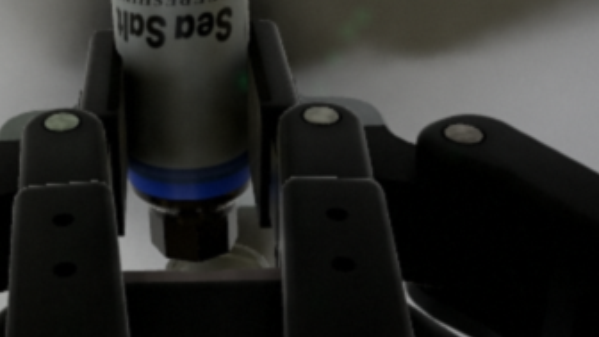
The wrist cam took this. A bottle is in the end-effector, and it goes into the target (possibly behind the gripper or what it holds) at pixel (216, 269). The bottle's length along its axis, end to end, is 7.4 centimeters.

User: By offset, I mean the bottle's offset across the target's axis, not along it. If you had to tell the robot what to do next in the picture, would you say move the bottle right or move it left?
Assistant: I'd say move it right.
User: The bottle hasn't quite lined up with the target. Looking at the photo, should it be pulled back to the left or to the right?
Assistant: It should be pulled back to the right.
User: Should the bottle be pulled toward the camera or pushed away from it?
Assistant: pushed
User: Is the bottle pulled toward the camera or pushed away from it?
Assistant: pulled
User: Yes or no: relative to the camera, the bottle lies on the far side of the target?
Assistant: No
